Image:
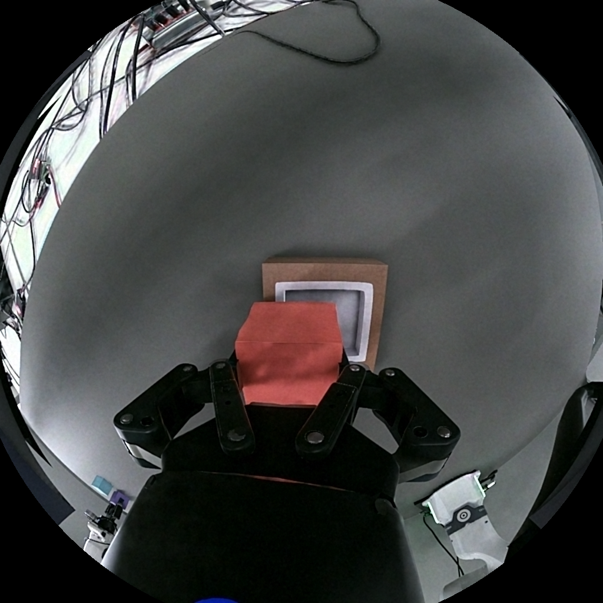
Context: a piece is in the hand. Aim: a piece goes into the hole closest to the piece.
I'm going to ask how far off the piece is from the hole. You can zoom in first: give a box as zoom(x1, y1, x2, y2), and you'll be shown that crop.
zoom(170, 190, 420, 440)
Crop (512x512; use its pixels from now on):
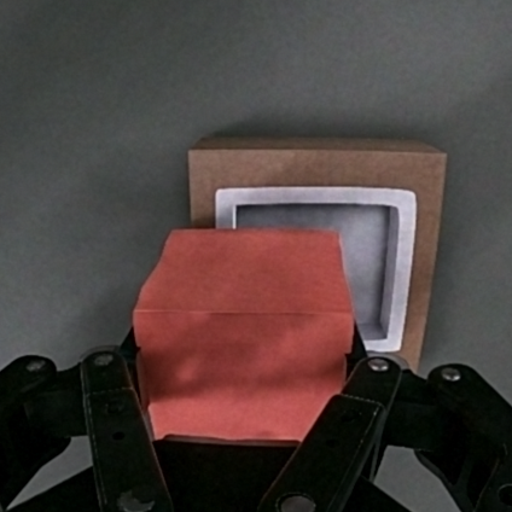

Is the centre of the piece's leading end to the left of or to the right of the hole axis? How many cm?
Left, 2.42 cm

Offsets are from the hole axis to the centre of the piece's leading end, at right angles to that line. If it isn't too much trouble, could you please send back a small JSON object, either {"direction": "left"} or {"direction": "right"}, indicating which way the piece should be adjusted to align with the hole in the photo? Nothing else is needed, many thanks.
{"direction": "right"}

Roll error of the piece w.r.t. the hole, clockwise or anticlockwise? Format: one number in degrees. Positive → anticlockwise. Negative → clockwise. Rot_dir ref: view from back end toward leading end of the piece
0

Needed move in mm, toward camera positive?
4.8 mm

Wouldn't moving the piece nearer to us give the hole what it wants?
Yes

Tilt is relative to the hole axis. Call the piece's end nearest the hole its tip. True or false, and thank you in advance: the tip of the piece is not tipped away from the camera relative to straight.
True

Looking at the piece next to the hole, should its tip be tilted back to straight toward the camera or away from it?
Its tip should be tilted back away from the camera.
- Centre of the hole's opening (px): (315, 277)
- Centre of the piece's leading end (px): (256, 299)
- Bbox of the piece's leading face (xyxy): [169, 227, 344, 360]
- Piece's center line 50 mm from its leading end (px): (251, 379)
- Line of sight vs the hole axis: 25 degrees
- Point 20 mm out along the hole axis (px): (320, 299)
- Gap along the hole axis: 0.58 cm
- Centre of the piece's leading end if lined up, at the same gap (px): (317, 283)
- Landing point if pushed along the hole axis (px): (257, 292)
